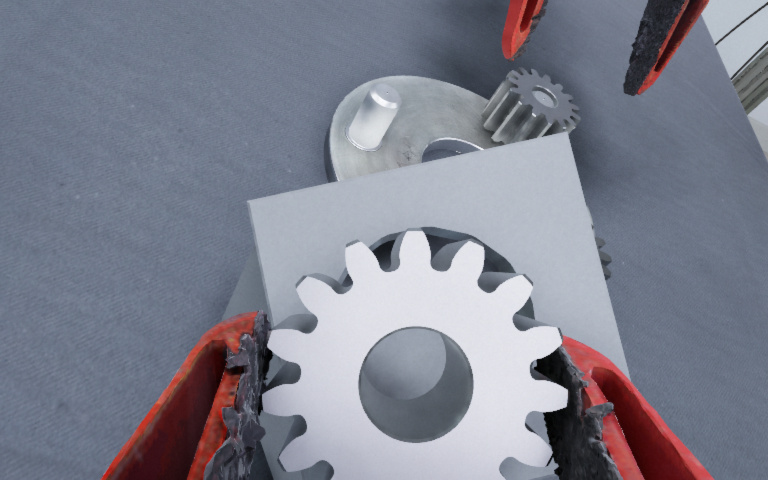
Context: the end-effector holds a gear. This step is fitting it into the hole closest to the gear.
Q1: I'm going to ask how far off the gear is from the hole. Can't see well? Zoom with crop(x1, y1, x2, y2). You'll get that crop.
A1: crop(170, 60, 590, 480)
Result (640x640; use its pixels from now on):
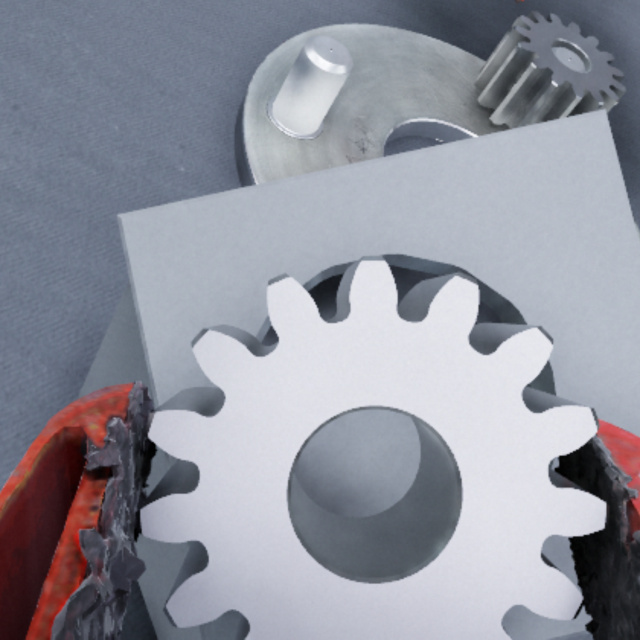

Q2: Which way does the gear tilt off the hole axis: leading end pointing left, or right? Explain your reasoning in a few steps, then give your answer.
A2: Leading end at [355, 451]
20 mm back along its center line: [370, 483]
If it were straight, that would be at [362, 471]
The difference has a component of 7.3 px right
At about 10.59 px/mm, that's 7.3 / 10.59 = 0.7 mm
Its tail end leans asin(0.7 / 20) = 2° that way, so its leading end points left
Final answer: Left

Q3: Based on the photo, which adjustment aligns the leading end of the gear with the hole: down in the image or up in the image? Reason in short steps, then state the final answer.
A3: Leading end at [355, 451], hole at [395, 417]
Gap along the axis ≈ 19.4 mm
Pushed straight in, it lands at [351, 438]
Its miss has a component of 20.7 px down in the image
Scale that way ≈ 7.39 px/mm
Offset = 20.7 / 7.39 = 2.8 mm
Final answer: Up

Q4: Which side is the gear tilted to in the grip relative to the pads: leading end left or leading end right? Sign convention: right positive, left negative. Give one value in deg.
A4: 0

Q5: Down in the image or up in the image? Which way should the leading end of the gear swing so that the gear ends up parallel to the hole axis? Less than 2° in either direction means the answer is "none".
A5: Down

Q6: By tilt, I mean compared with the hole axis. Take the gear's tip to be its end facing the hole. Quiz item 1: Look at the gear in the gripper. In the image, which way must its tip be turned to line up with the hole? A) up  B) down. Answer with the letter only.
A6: B
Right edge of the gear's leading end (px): [537, 450]
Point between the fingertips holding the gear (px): [360, 453]
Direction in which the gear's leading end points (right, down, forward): [-0.04, 0.04, 1.00]
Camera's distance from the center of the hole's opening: 12.9 cm
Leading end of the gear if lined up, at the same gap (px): [408, 426]
